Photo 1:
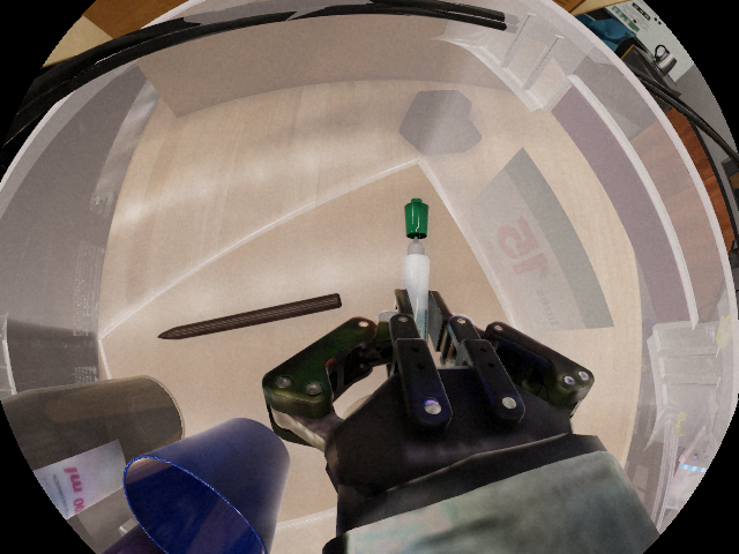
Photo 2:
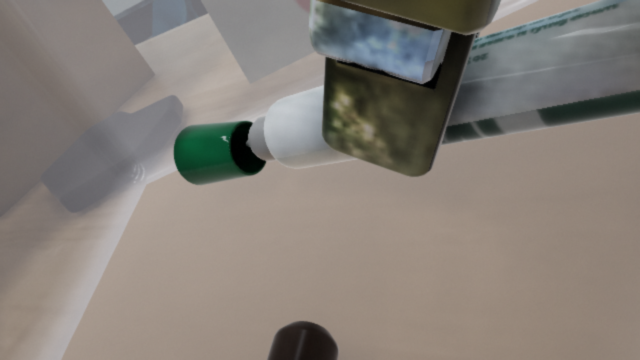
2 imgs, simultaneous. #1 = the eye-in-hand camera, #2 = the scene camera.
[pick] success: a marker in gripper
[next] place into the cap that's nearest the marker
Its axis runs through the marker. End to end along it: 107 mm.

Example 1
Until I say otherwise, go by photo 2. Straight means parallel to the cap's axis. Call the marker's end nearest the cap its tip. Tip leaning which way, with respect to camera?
Away from the camera.
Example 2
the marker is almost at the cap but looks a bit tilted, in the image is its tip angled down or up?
its tip is angled down.
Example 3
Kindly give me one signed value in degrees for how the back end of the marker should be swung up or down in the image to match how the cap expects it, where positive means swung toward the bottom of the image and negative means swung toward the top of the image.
+3°
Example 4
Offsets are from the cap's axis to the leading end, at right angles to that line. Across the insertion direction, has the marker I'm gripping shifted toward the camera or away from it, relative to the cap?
It has shifted toward the camera.
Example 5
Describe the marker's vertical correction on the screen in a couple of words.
Move it down
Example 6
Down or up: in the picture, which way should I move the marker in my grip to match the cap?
down
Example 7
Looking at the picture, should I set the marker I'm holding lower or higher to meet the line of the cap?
lower
